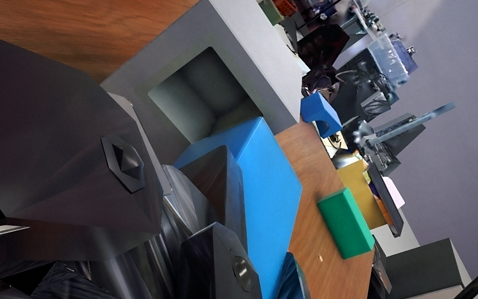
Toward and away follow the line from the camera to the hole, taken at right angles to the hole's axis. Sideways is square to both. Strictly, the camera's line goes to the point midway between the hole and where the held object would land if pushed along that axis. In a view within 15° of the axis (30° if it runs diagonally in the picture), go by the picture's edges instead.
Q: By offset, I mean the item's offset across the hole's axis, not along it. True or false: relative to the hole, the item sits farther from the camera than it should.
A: True
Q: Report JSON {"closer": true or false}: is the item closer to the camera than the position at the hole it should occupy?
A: {"closer": false}
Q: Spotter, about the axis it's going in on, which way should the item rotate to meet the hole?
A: Counterclockwise
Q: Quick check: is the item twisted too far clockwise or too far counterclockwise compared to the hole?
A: clockwise
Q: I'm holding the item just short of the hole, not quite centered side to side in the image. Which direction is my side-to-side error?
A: Rightward.
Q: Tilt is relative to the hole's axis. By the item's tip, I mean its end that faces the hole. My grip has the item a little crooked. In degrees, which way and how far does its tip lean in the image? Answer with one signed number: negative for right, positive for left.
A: -7°
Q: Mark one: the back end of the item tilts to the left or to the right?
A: left
